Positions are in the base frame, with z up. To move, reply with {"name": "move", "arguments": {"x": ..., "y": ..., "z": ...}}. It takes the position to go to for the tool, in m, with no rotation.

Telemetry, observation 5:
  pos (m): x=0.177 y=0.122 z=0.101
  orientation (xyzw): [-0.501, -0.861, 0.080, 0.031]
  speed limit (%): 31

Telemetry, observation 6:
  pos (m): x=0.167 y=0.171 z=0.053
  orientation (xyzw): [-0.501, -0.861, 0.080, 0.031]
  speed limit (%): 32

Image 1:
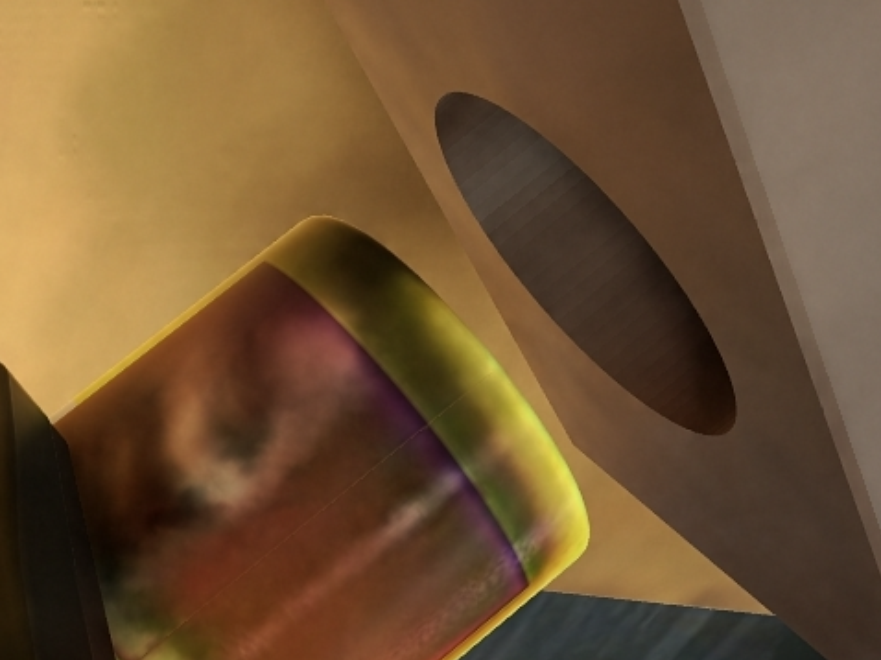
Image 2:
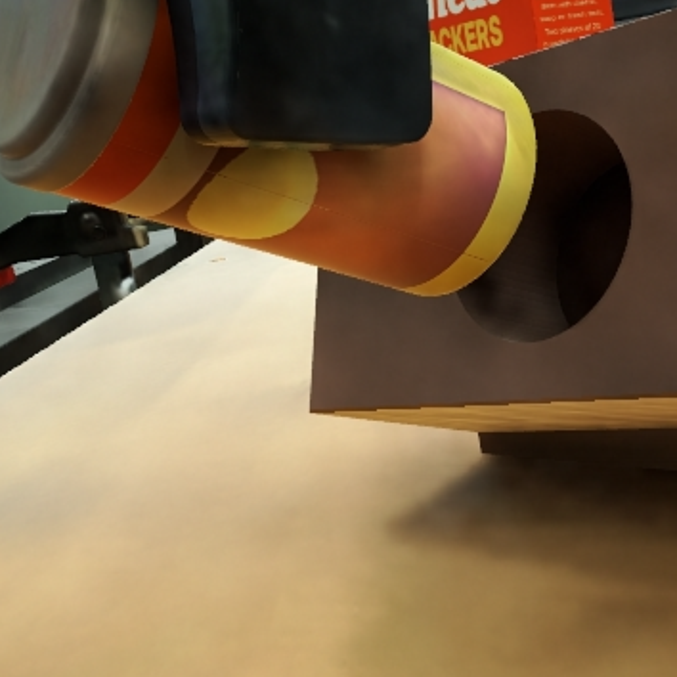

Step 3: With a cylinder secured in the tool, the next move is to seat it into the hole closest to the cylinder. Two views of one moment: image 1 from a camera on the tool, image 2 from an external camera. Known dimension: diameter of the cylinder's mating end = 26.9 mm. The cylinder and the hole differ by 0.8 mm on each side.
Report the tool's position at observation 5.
x=0.177 y=0.122 z=0.101
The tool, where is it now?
x=0.167 y=0.171 z=0.053
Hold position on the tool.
{"name": "move", "arguments": {"x": 0.167, "y": 0.171, "z": 0.053}}
